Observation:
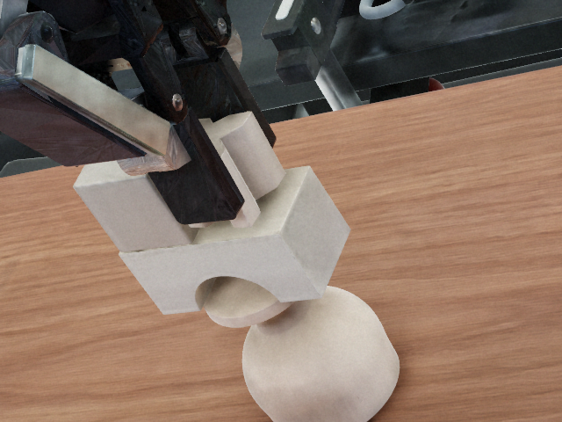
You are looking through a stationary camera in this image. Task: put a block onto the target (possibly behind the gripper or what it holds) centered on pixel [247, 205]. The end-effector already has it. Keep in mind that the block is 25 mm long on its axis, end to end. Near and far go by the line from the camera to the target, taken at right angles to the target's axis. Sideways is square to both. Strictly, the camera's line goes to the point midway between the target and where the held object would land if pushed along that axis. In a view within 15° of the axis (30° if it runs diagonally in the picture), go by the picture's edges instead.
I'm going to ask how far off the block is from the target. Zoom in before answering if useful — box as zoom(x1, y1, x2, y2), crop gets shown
zoom(140, 90, 370, 320)
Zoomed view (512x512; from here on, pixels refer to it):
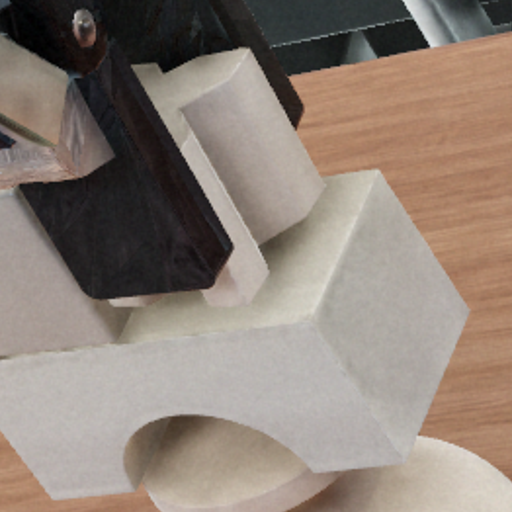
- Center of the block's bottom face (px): (218, 246)
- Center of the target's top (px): (240, 256)
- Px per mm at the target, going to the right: 7.4

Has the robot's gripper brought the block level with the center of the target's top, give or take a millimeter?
No
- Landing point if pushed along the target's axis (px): (235, 271)

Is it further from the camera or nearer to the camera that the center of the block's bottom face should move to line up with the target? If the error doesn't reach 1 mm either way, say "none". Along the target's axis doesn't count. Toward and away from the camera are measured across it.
Further

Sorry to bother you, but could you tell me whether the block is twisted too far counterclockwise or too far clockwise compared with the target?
Clockwise

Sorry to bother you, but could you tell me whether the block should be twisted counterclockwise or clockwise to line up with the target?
Counterclockwise

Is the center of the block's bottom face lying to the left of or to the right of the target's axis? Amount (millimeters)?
Left, 1.7 mm

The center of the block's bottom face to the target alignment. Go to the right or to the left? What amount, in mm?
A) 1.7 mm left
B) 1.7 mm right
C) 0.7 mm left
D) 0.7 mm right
B

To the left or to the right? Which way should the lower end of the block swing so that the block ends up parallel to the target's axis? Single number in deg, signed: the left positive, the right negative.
-3

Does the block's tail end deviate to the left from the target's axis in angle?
No
